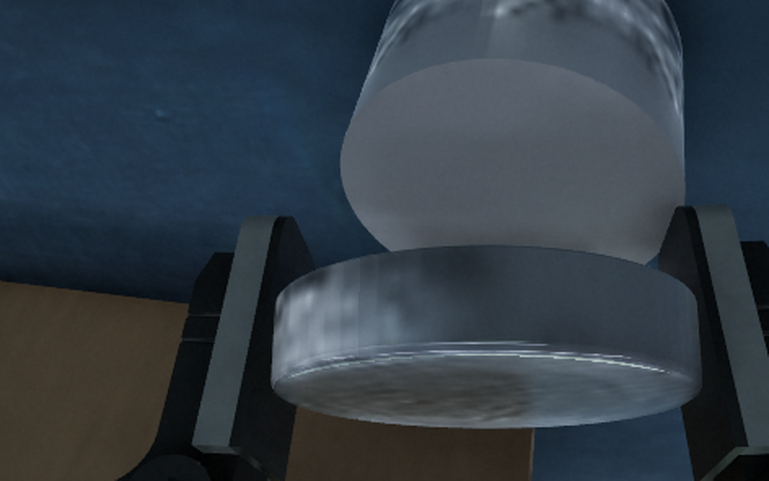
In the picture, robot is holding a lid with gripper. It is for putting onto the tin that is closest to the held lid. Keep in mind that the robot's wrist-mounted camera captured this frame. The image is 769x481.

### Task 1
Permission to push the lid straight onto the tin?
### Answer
No. Tilt the lid's back end 10 degrees left and 16 degrees toward the camera, pivoting on its leading end. Then push it straight on.
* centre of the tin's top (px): (505, 198)
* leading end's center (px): (482, 318)
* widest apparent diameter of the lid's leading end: 421 px
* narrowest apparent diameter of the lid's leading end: 119 px
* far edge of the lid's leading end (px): (467, 363)
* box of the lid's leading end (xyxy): [275, 243, 696, 363]
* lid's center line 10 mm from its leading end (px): (482, 385)
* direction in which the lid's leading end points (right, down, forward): [0.01, -0.94, 0.35]
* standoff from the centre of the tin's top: 24.7 mm
